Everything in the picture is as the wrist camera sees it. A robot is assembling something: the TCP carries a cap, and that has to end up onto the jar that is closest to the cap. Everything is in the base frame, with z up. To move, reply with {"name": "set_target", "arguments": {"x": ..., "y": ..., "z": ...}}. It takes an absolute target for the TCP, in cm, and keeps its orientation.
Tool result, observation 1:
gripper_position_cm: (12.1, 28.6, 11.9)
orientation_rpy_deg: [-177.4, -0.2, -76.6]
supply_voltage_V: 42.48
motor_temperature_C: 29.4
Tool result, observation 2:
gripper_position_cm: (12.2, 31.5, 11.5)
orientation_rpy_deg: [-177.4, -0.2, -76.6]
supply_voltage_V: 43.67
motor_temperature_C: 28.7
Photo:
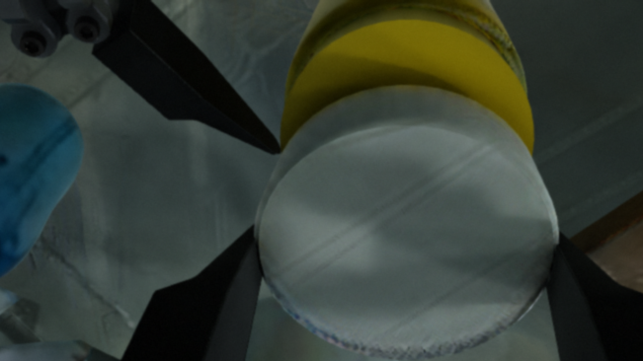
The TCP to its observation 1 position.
{"name": "set_target", "arguments": {"x": 12.1, "y": 28.6, "z": 11.9}}

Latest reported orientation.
[-177.4, -0.2, -76.6]

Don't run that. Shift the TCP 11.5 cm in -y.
{"name": "set_target", "arguments": {"x": 12.2, "y": 20.0, "z": 11.5}}
